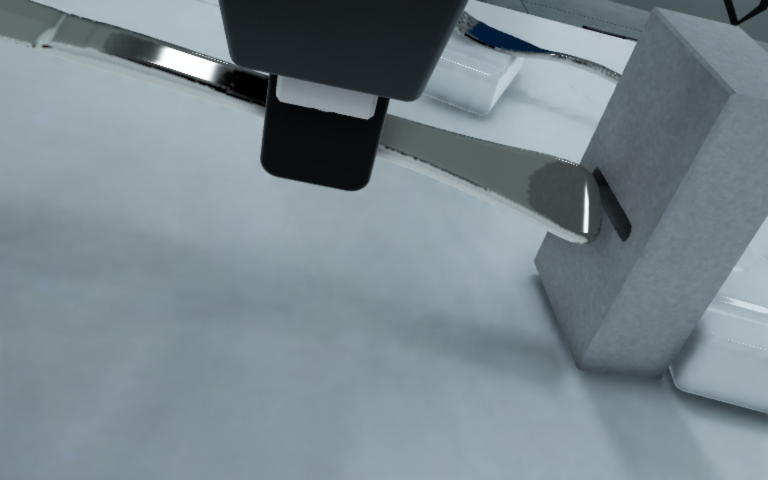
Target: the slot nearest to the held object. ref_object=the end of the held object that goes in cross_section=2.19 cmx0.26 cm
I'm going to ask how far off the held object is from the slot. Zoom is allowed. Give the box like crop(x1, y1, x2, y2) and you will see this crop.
crop(320, 0, 740, 420)
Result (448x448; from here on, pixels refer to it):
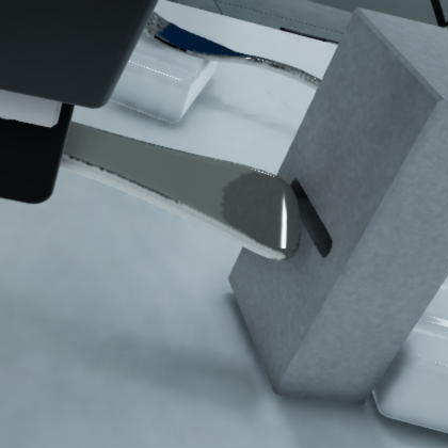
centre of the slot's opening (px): (309, 216)
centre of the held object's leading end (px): (298, 224)
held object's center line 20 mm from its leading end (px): (205, 194)
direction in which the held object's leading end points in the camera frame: [0.94, 0.28, 0.18]
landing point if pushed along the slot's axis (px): (310, 226)
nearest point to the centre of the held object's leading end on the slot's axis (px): (296, 214)
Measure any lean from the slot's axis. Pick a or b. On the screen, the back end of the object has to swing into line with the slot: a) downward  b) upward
a
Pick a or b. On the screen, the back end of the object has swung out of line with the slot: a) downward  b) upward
b
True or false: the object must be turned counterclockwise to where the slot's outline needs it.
True
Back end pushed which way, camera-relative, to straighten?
Toward the camera.
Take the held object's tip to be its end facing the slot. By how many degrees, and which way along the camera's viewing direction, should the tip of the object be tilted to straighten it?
4° away from the camera
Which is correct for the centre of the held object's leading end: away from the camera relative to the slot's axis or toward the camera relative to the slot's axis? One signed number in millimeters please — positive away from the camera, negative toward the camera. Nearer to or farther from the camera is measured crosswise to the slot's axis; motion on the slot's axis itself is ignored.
-1.3
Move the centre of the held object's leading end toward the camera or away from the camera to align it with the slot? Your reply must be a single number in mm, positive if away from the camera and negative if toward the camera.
1.3
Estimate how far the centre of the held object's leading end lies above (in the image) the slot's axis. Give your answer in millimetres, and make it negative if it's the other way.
-1.9
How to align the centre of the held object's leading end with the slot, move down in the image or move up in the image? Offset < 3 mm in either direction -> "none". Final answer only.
none
